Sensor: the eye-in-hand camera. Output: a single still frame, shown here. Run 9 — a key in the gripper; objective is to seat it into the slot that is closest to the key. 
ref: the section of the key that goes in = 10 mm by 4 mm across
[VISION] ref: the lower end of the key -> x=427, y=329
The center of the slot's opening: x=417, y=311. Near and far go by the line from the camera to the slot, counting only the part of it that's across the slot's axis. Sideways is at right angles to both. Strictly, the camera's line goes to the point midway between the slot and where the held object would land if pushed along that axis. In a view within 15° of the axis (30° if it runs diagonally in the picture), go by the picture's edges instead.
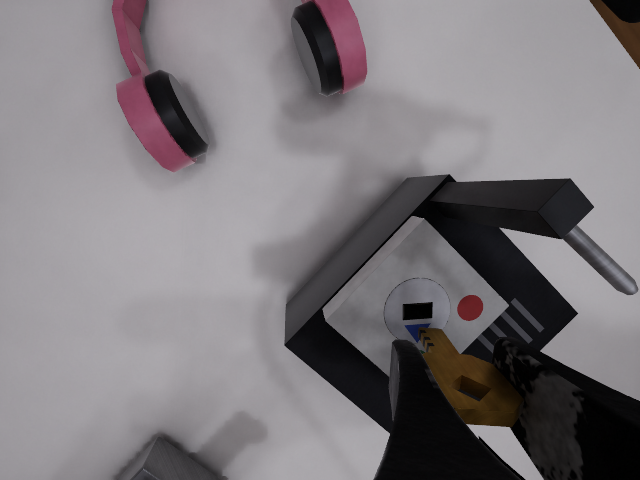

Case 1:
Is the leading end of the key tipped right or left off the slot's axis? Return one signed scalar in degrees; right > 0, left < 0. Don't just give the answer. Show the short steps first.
Leading end at x=427, y=329
50 mm back along its center line: x=477, y=408
If it were straight, that would be at x=499, y=403
The difference has a component of 18.8 px left
At about 3.5 px/mm, that's 18.8 / 3.5 = 5.4 mm
Its back end leans asin(5.4 / 50) = 6° that way, so its leading end points right
=> 6
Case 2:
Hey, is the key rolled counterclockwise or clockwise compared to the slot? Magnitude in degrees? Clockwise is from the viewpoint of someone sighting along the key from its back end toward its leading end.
Clockwise, 5 degrees
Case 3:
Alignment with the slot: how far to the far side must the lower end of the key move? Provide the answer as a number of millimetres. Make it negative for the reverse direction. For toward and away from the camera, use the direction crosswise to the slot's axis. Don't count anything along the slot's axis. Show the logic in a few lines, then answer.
Leading end at x=427, y=329, slot at x=417, y=311
Gap along the axis ≈ 1.6 mm
Pushed straight in, it lands at x=426, y=328
Its miss has a component of 18.3 px to the far side
Scale that way ≈ 2.1 px/mm
Offset = 18.3 / 2.1 = 8.7 mm
=> -8.7
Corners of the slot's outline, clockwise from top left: x=404, y=305, x=431, y=303, x=430, y=316, x=404, y=318
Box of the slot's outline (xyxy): [404, 303, 431, 318]
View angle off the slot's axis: 30 degrees
